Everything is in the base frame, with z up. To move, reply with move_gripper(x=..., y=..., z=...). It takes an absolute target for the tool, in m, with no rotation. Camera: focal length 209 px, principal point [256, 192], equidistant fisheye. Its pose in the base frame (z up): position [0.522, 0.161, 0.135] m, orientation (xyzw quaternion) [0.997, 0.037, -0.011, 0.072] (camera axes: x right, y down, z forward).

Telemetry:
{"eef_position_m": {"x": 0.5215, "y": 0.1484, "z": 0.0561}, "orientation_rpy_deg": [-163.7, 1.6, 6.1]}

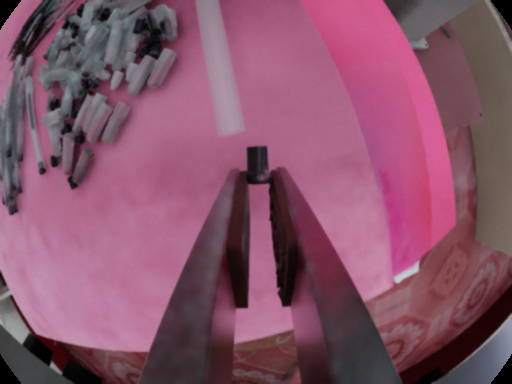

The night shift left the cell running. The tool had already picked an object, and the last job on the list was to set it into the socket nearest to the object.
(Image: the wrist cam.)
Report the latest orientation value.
[-163.7, 1.6, 6.1]
